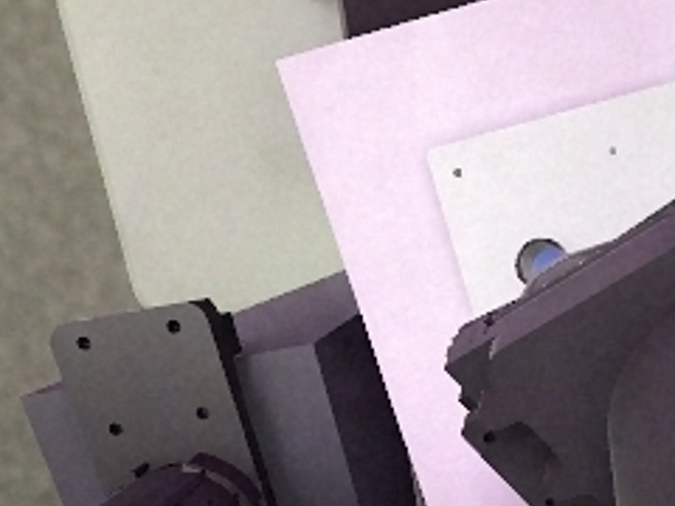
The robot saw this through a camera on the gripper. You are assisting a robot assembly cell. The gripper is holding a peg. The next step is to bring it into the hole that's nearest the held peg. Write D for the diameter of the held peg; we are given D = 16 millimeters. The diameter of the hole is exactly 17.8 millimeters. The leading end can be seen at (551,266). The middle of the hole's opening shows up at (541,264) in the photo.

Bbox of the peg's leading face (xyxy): [532, 247, 571, 285]
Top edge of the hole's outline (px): (541,242)
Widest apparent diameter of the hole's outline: 45 px
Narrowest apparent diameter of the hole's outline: 43 px
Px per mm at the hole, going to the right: 2.5
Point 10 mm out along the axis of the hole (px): (541,268)
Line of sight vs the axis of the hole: 8°
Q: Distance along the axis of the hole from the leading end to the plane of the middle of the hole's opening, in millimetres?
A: Hard to tell from nearly end-on: probably 0 to 22 mm. A side view would settle it.
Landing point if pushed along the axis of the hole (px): (551,265)
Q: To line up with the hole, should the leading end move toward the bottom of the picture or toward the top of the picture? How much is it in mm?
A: Up, 0.3 mm
